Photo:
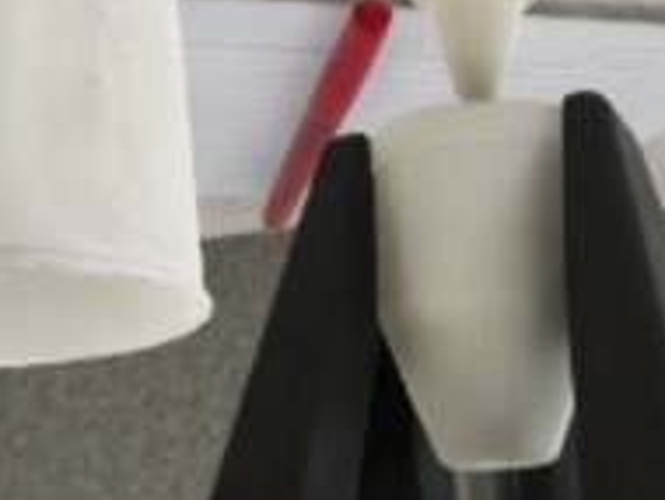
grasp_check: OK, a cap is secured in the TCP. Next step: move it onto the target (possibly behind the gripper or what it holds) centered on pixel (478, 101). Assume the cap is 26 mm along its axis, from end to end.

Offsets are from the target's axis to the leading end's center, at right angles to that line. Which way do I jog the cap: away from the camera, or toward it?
away
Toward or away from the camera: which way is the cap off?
Toward the camera
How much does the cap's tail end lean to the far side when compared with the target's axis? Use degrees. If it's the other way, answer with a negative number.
+1
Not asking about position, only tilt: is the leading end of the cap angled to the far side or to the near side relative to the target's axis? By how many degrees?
near side, 1 deg
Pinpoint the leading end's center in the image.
[482, 132]
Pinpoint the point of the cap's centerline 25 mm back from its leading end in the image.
[499, 455]
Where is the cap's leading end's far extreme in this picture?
[483, 161]
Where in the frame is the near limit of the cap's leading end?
[480, 99]
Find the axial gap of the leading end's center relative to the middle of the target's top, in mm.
3 mm
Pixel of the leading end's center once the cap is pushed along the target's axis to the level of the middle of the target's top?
[479, 96]
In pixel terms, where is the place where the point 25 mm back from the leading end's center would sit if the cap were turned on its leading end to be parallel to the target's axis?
[502, 454]
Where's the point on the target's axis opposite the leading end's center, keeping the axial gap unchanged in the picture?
[481, 138]
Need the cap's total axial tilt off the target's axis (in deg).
1 deg
